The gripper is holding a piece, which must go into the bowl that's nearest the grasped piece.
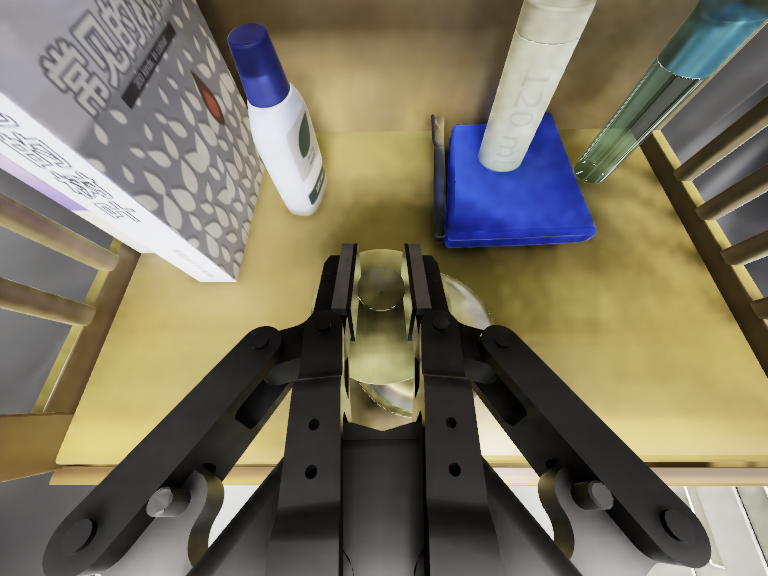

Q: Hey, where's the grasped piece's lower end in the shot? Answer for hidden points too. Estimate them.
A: (381,310)
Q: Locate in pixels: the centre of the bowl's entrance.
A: (422,335)
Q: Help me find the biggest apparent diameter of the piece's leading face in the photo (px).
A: 141
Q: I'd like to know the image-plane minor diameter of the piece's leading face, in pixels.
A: 133
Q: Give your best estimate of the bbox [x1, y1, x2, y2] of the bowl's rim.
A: [356, 275, 490, 408]
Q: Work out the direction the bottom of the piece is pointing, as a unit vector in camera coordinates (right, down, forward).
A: [0.00, 0.41, 0.91]
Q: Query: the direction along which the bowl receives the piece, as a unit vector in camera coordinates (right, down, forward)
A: [0.01, 0.40, 0.92]
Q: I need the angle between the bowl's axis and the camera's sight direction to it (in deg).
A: 15.1
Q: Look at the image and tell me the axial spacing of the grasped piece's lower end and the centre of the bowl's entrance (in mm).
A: 29
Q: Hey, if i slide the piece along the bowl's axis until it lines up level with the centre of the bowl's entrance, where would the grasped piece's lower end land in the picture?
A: (382,324)
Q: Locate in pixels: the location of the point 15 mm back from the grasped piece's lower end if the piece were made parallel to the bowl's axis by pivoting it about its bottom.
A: (381,299)
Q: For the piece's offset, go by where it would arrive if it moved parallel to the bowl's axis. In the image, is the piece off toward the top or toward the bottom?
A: Top
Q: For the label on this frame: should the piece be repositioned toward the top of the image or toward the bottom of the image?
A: Bottom
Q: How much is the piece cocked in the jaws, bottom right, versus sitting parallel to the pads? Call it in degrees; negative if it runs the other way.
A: +1.0
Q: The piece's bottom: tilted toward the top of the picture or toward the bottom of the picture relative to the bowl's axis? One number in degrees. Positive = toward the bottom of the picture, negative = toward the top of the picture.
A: +1.0
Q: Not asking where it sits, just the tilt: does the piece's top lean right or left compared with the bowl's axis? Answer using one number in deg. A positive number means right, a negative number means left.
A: +0.7
